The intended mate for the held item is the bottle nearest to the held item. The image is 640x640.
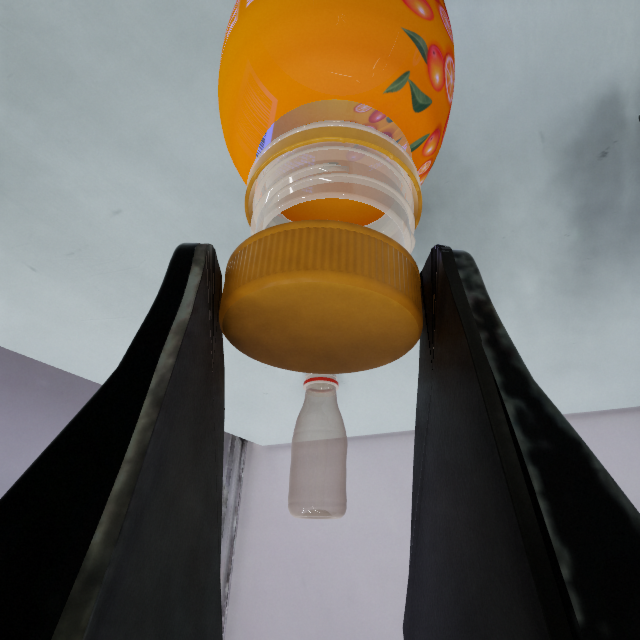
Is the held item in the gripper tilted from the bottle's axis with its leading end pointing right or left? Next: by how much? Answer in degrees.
Right, 1 degree

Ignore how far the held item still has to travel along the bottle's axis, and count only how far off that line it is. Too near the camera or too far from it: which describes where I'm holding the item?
Too far from it.

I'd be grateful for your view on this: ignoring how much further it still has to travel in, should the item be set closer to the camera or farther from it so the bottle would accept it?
closer

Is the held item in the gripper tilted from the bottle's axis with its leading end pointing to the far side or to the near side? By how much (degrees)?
Near side, 1 degree

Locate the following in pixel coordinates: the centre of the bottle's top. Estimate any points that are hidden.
(332, 254)

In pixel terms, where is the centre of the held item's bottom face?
(322, 287)

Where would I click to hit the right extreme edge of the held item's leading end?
(417, 290)

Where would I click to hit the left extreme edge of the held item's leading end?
(228, 284)

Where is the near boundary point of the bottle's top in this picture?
(334, 192)

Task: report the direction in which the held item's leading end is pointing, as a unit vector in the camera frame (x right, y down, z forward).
[0.04, -0.87, 0.50]

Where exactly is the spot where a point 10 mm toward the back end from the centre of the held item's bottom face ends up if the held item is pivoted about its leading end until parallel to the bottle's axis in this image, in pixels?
(321, 329)

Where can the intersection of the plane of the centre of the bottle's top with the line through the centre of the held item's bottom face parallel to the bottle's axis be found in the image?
(323, 260)
